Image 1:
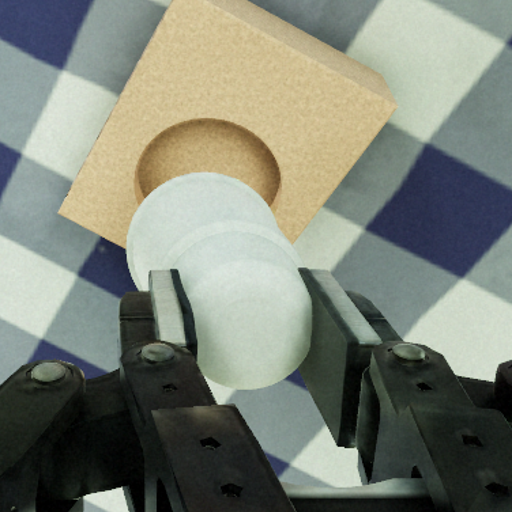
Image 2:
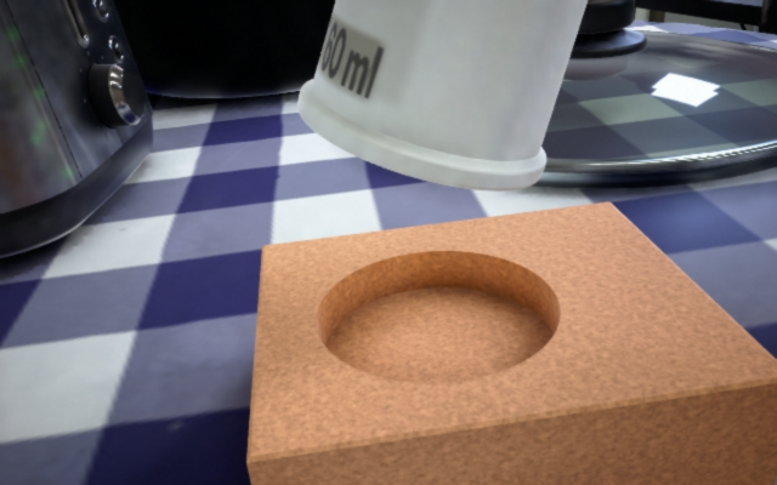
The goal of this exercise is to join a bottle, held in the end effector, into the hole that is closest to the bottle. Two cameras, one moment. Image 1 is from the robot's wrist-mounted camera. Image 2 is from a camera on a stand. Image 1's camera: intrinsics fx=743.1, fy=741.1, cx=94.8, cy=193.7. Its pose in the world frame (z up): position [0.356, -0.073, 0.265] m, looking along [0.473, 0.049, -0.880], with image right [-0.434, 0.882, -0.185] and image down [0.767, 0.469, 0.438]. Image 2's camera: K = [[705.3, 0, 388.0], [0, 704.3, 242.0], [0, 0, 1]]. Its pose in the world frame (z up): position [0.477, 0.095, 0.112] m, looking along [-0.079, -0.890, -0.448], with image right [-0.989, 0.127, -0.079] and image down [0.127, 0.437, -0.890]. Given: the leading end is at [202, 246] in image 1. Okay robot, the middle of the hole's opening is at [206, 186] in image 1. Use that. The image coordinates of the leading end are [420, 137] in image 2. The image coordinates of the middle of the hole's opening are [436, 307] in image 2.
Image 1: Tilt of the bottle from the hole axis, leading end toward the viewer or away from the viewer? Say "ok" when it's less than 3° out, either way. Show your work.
Leading end at [202, 246]
50 mm back along its center line: [232, 298]
If it were straight, that would be at [189, 351]
The difference has a component of 50.7 px toward the viewer
At about 3.47 px/mm, that's 50.7 / 3.47 = 14.6 mm
Its back end leans asin(14.6 / 50) = 17° that way, so its leading end points away from the viewer
Answer: away
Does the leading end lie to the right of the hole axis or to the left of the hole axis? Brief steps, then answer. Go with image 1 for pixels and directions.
Leading end at [202, 246], hole at [206, 186]
Gap along the axis ≈ 37.3 mm
Pushed straight in, it lands at [208, 192]
Its miss has a component of 2.6 px to the right
Scale that way ≈ 2.96 px/mm
Offset = 2.6 / 2.96 = 0.9 mm
Answer: right
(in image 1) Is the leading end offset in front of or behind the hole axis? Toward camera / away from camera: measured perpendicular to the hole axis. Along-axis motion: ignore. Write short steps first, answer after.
Image 1: leading end at [202, 246], hole at [206, 186]
Image 2: leading end at [420, 137], hole at [436, 307]
Let g be the gap along the axis, d the offset away from image 1's camera, and s the offset to the right in image 1
s ≈ 0.9 mm
In image 1 it looks 17.9 mm out along the axis: 0.43 g + 0.9 d = 17.9
In image 2 it looks 30.6 mm out along the axis: 0.85 g - 0.29 d - 0.45 s = 30.6
Solving: g = 37.2 mm, d = 2.1 mm
Answer: behind
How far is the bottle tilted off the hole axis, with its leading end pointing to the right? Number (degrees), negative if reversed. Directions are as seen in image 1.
-9
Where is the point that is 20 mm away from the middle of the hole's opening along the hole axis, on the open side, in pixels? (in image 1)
[203, 213]
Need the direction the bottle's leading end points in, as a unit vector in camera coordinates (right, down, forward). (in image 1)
[0.00, -0.17, 0.99]
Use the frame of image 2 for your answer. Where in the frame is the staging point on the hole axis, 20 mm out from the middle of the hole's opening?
[431, 219]
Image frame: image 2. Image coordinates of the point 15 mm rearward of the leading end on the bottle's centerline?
[444, 56]
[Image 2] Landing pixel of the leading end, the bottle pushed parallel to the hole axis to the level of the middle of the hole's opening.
[430, 312]
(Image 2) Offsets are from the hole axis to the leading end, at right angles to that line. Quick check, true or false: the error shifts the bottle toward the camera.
True
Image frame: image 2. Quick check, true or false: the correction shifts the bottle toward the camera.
False
